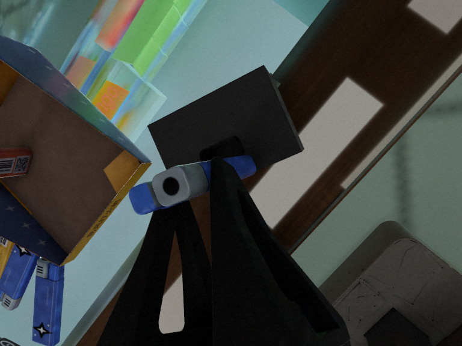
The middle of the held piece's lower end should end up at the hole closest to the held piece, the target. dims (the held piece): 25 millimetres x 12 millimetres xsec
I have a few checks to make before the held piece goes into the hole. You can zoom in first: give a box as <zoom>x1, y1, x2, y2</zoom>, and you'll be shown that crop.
<zoom>140, 90, 300, 250</zoom>
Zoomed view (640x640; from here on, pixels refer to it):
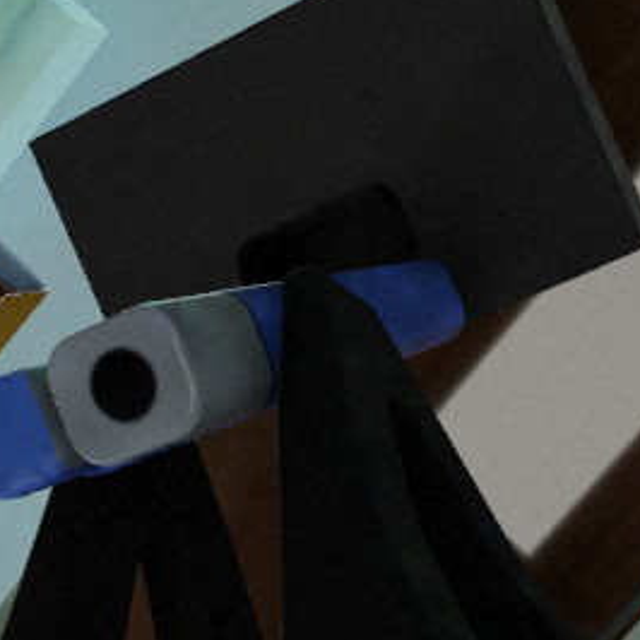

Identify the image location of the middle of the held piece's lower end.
(380, 323)

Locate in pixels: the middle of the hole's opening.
(325, 255)

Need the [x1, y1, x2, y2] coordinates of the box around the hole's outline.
[227, 172, 427, 336]

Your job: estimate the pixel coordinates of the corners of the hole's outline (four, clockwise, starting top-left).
(227, 247), (387, 172), (427, 264), (266, 336)

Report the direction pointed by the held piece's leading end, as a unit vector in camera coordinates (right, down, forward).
[0.33, -0.10, 0.94]

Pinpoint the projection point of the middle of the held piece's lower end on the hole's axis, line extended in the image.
(304, 259)

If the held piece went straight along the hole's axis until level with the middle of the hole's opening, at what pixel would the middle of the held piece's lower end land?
(397, 316)

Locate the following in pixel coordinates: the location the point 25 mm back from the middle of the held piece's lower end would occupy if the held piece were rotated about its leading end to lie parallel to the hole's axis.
(333, 342)

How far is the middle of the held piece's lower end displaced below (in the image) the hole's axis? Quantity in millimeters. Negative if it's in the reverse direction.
+9.0

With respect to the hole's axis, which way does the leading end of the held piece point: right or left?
right

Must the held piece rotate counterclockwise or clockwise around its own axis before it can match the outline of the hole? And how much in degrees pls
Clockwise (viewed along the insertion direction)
1° counterclockwise

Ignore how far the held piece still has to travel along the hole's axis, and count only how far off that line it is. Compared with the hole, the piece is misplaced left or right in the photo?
Right

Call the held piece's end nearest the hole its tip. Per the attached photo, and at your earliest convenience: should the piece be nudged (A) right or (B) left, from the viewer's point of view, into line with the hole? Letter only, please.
B

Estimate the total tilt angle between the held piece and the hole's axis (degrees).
5
